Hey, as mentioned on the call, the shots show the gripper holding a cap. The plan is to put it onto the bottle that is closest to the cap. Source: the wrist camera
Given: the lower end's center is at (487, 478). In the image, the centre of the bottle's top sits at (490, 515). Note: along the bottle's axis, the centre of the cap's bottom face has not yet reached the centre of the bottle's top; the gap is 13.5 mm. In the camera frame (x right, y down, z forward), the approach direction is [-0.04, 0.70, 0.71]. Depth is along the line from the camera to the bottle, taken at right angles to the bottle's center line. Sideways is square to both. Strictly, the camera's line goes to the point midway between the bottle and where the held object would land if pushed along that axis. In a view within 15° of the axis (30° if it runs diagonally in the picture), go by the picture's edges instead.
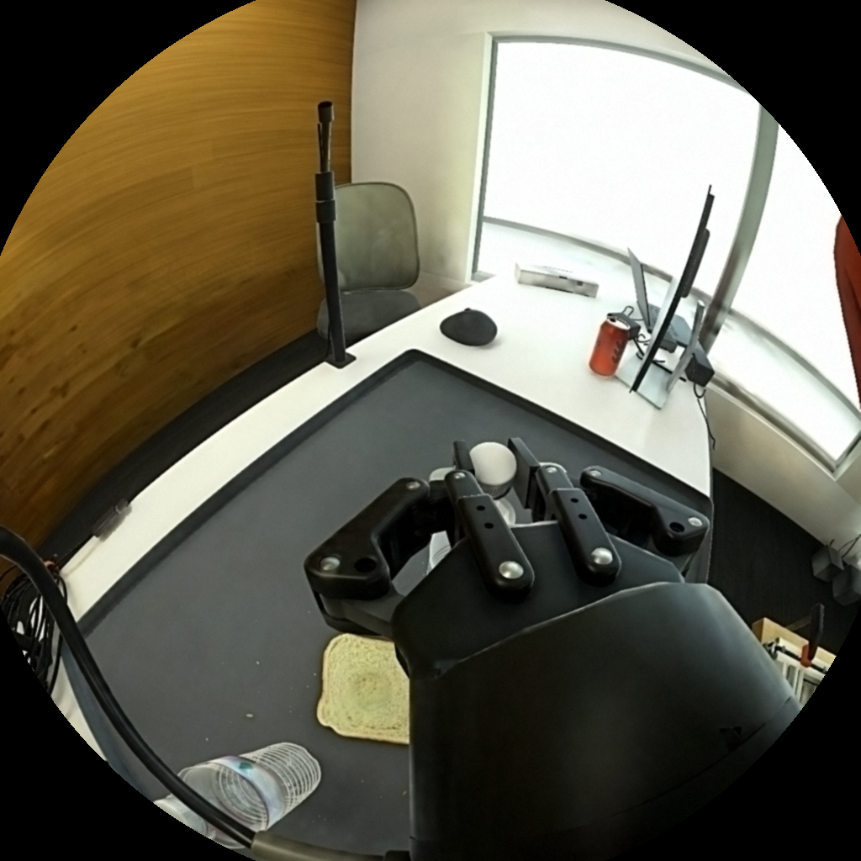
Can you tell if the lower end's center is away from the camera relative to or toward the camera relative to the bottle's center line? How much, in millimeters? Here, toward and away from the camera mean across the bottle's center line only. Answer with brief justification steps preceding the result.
Lower end at (487, 478), bottle at (490, 515)
Gap along the axis ≈ 13.5 mm
Pushed straight on, it lands at (483, 492)
Its miss has a component of 19.2 px away from the camera
Scale that way ≈ 1.51 px/mm
Offset = 19.2 / 1.51 = 12.7 mm
Final answer: Away, 12.7 mm

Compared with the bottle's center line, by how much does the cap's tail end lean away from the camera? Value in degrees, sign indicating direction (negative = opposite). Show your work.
Lower end at (487, 478)
10 mm back along its center line: (490, 468)
If it were straight, that would be at (491, 466)
The difference has a component of 2.0 px toward the camera
At about 1.52 px/mm, that's 2.0 / 1.52 = 1.3 mm
Its tail end leans asin(1.3 / 10) = 7° that way, so its lower end points away from the camera
Final answer: -7
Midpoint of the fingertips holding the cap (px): (485, 455)
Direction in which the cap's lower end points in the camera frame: [0.01, 0.60, 0.80]
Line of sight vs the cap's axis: 30 deg
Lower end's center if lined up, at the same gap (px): (496, 502)
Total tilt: 8 deg
